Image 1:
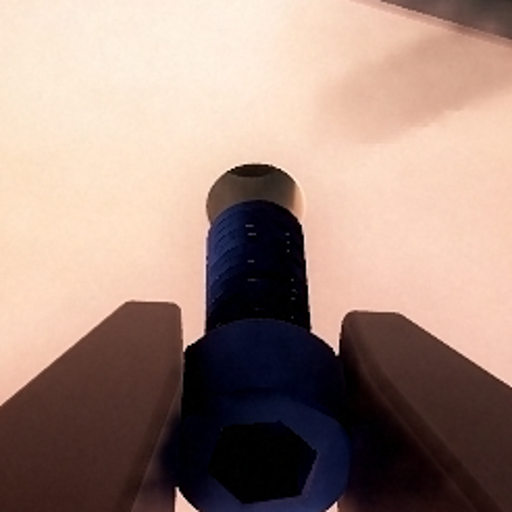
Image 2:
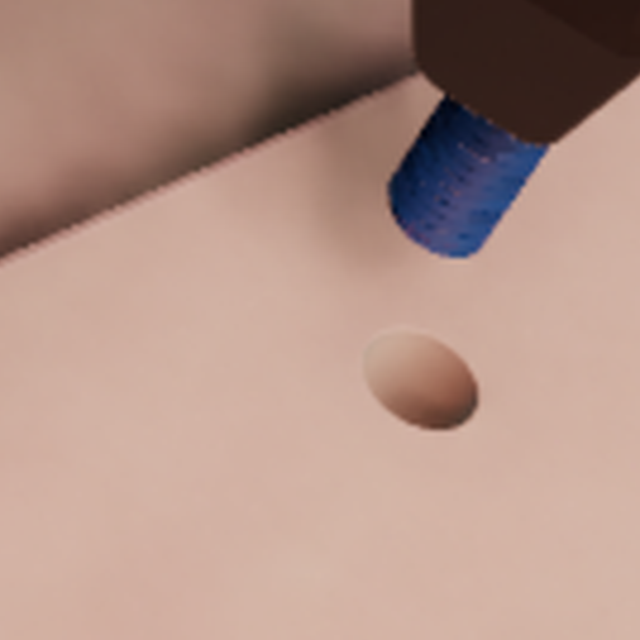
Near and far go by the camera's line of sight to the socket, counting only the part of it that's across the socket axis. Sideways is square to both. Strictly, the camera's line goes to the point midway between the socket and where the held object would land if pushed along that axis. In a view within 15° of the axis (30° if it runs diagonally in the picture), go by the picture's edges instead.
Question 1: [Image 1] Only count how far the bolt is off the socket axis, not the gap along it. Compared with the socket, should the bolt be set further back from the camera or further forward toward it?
Further back
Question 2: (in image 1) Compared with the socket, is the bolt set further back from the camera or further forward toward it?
Further forward
